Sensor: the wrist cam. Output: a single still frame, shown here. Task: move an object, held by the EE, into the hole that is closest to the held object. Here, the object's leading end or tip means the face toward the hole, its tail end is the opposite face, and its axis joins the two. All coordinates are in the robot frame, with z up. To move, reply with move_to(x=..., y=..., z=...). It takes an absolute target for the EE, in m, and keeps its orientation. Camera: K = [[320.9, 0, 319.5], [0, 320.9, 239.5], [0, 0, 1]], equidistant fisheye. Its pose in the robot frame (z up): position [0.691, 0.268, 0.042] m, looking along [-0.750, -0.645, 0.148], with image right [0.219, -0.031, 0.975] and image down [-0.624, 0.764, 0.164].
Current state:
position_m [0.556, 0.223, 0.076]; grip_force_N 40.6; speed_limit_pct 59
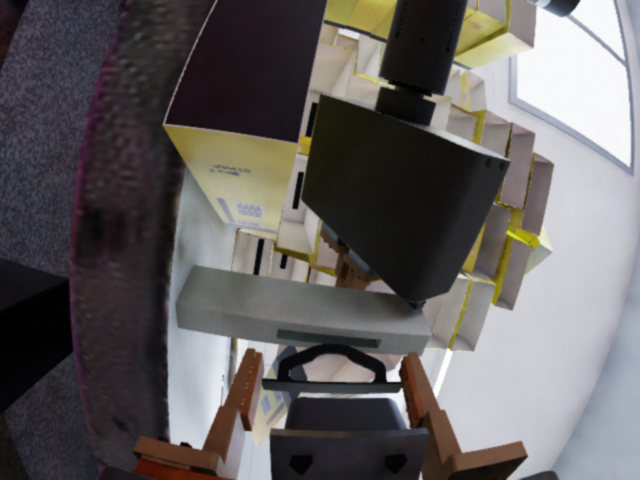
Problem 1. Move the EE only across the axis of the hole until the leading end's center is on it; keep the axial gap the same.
move_to(x=0.550, y=0.225, z=0.077)
